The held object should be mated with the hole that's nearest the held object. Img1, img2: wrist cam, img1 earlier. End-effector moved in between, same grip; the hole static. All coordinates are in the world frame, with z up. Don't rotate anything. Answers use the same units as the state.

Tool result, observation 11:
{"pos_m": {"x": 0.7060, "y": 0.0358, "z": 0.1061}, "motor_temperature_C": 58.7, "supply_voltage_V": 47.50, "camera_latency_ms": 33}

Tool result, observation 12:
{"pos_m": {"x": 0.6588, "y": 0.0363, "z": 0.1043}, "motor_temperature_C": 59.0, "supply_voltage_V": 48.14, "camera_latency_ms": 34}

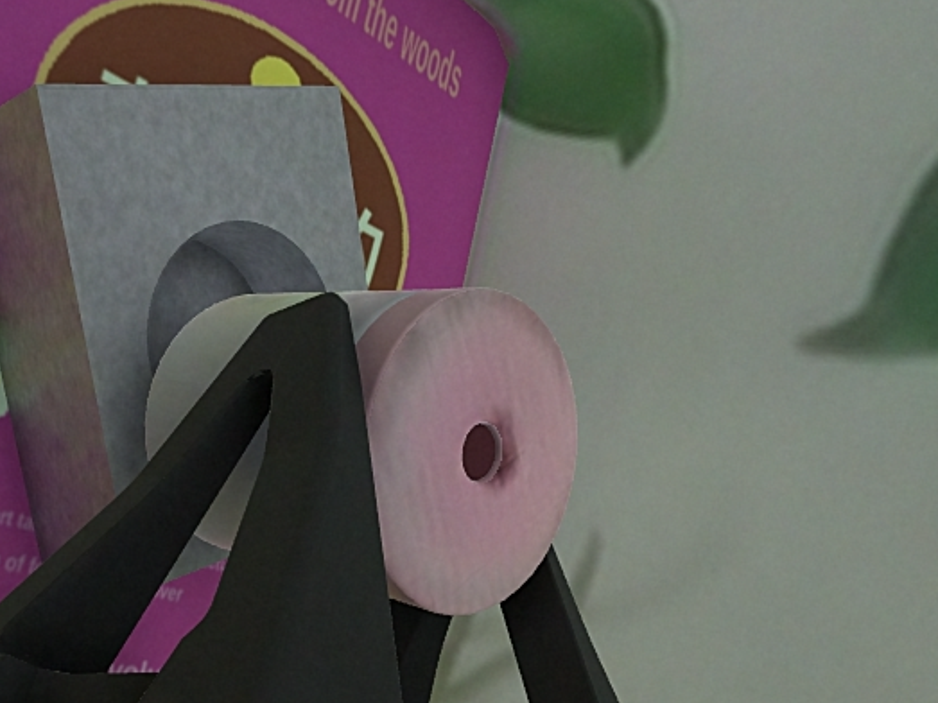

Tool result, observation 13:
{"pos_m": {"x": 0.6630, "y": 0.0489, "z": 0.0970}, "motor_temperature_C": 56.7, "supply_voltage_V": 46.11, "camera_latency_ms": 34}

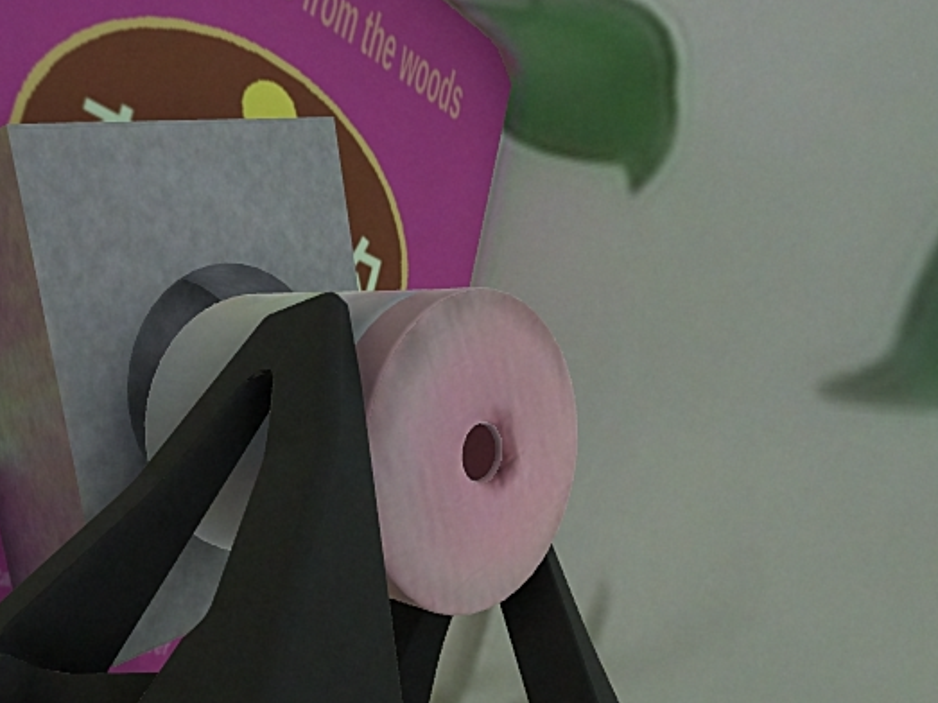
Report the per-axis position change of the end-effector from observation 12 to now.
{"x": 0.0042, "y": 0.0126, "z": -0.0073}
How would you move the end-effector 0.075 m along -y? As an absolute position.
{"x": 0.6630, "y": -0.0261, "z": 0.0970}
